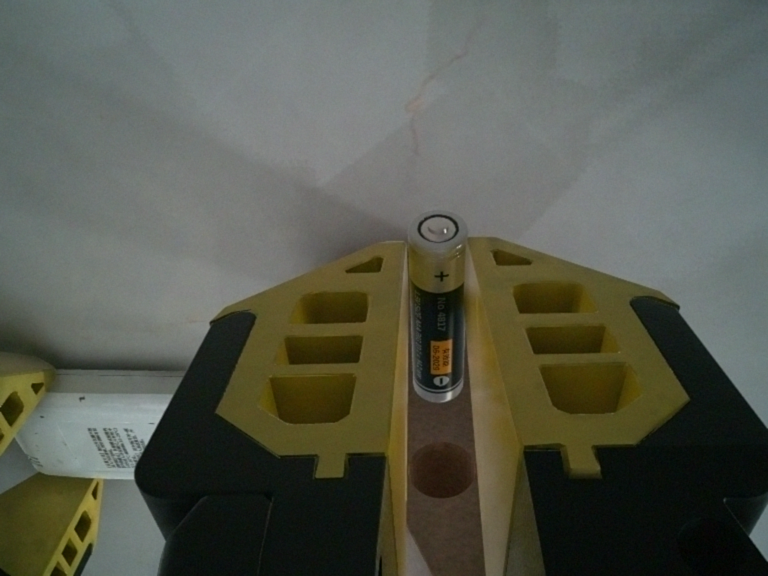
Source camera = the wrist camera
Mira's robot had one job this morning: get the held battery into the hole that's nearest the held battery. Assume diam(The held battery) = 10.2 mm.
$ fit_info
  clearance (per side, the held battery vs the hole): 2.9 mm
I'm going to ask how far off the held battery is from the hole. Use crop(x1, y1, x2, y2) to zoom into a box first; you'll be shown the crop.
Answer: crop(260, 156, 680, 576)
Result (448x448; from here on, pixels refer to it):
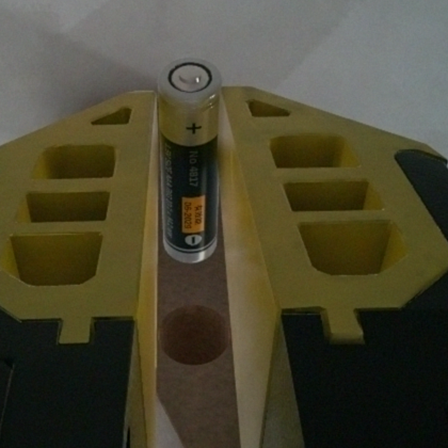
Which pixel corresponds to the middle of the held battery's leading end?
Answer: (190, 243)
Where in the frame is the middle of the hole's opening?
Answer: (193, 334)
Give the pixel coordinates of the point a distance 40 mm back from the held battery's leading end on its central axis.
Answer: (190, 93)
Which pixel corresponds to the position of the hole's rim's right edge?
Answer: (230, 333)
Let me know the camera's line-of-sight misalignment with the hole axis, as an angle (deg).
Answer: 35 deg
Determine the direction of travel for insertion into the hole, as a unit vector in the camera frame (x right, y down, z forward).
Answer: [0.08, 0.74, 0.67]
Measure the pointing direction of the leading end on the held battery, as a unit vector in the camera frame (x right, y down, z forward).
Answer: [0.05, 0.68, 0.73]
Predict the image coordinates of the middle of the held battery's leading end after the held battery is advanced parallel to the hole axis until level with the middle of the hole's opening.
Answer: (195, 346)
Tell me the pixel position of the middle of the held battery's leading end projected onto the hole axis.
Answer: (188, 231)
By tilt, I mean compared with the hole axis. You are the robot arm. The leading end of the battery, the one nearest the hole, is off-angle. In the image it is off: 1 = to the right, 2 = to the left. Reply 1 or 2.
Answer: 2
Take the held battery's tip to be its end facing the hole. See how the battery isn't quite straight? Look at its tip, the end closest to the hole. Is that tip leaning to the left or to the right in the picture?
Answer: Left
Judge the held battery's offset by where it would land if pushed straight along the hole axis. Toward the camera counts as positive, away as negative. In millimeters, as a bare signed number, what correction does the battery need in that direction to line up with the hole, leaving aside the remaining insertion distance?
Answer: -3.2
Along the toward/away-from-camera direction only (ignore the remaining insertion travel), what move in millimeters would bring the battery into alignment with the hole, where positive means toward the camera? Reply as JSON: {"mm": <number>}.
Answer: {"mm": -3.2}
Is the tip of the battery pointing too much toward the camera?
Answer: No
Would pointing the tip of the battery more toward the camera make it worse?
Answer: No
